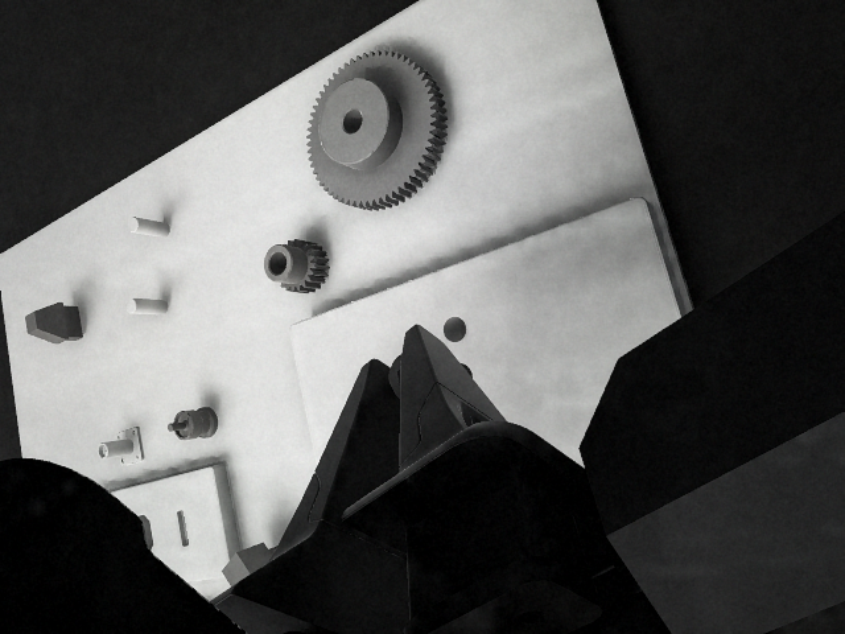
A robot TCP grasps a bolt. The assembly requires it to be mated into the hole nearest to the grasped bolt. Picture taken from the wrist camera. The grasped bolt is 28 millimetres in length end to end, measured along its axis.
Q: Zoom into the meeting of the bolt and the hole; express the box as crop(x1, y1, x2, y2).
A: crop(420, 300, 660, 540)
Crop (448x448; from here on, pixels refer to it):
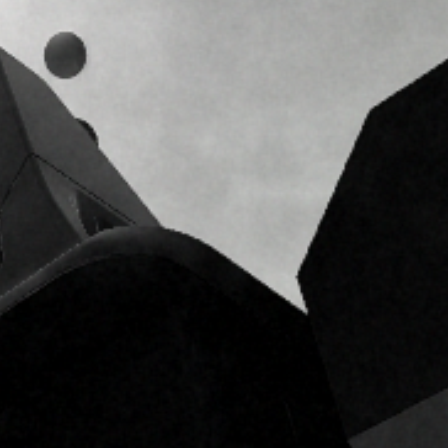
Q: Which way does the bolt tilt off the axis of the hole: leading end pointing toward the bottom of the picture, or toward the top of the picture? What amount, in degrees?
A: Unclear from this view: somewhere between 5° up and 26° down. A closer look or another angle would help.
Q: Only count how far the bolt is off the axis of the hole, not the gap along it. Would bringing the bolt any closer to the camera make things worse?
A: Yes
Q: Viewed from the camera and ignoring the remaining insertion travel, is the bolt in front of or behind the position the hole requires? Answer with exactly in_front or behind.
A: in_front
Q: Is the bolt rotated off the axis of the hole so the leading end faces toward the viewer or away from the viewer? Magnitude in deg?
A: Unclear from this view: probably between 10° toward and 21° away. I'd look again from closer, or from another side.
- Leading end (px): (75, 144)
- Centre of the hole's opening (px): (64, 55)
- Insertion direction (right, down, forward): [0.49, 0.03, 0.87]
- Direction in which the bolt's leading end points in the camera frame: [0.50, 0.09, 0.86]
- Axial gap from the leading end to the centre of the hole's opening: 41.4 mm
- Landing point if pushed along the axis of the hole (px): (174, 133)
